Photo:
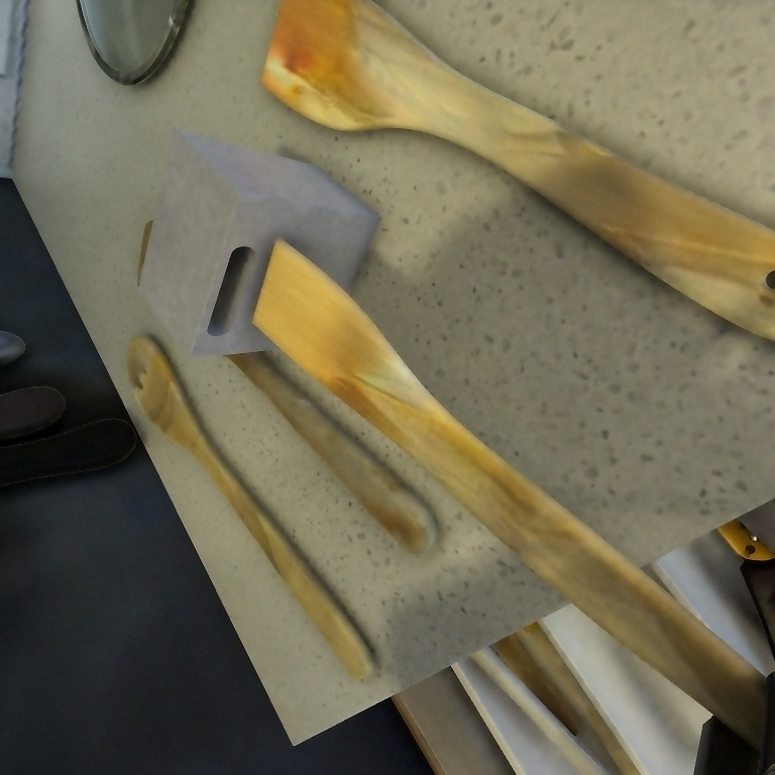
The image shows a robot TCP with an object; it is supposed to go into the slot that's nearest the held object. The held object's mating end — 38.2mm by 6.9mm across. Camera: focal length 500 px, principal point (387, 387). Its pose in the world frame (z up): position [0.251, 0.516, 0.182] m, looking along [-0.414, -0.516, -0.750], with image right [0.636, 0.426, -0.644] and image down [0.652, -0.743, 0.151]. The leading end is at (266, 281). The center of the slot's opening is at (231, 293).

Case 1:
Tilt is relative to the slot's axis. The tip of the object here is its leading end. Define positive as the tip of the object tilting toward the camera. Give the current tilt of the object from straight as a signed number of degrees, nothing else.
-2
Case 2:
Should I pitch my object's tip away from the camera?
No.
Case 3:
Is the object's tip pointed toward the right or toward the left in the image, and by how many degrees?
Toward the left, 5°
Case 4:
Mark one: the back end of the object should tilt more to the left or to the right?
left
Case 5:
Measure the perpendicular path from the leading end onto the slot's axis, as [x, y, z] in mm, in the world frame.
[0.0, -8.3, 11.3]
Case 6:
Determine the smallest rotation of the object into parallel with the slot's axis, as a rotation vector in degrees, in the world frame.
[0, -2, -5]
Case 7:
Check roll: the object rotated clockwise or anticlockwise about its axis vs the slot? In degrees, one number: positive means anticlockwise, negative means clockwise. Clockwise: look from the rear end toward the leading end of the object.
0
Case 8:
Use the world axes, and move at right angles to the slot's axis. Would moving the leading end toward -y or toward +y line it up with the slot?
-y
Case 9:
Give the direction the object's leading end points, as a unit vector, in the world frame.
[-1.00, -0.09, 0.03]
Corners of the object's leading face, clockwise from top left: (273, 237), (284, 238), (259, 321), (248, 322)
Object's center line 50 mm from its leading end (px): (347, 349)
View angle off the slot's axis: 46°
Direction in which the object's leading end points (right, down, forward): [-0.69, -0.58, 0.43]
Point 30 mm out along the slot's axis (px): (271, 339)
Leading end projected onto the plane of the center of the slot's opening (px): (260, 276)
